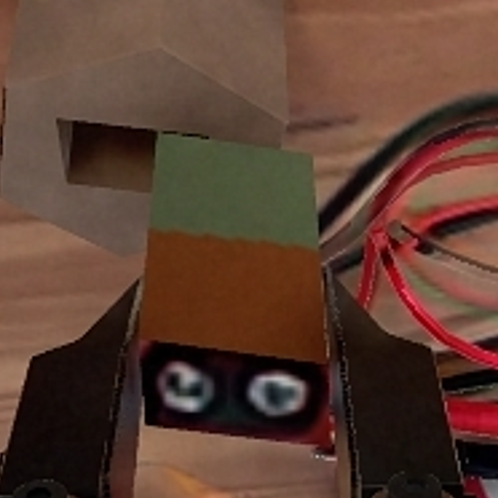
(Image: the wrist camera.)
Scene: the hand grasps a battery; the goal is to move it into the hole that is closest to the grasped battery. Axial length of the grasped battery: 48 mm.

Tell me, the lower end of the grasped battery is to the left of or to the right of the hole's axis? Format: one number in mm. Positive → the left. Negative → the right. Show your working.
Leading end at (239,182), hole at (138,161)
Gap along the axis ≈ 12.8 mm
Pushed straight in, it lands at (238,127)
Its miss has a component of 99.0 px to the right
Scale that way ≈ 5.76 px/mm
Offset = 99.0 / 5.76 = 17.2 mm
Answer: -17.2

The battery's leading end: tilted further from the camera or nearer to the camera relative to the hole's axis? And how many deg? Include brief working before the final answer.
If it were straight, the battery would be seen about 48° from end-on
It's seen about 37° from end-on
Its back end leans 48 - 37 = 11° nearer to the camera, so its leading end points further from the camera
Answer: further, 11 degrees

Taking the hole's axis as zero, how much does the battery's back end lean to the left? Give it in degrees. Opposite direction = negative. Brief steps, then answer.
Leading end at (239,182)
30 mm back along its center line: (238,306)
If it were straight, that would be at (240,331)
The difference has a component of 4.0 px to the left
At about 6.75 px/mm, that's 4.0 / 6.75 = 0.6 mm
Its back end leans asin(0.6 / 30) = 1° that way, so its leading end points to the right
Answer: 1

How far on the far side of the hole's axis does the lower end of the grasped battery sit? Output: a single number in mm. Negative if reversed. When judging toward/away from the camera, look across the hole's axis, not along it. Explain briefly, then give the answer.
Leading end at (239,182), hole at (138,161)
Gap along the axis ≈ 12.8 mm
Pushed straight in, it lands at (238,127)
Its miss has a component of 36.2 px nearer to the camera
Scale that way ≈ 3.96 px/mm
Offset = 36.2 / 3.96 = 9.1 mm
Answer: -9.1

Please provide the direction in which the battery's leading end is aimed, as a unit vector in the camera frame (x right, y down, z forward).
[-0.04, -0.57, 0.82]
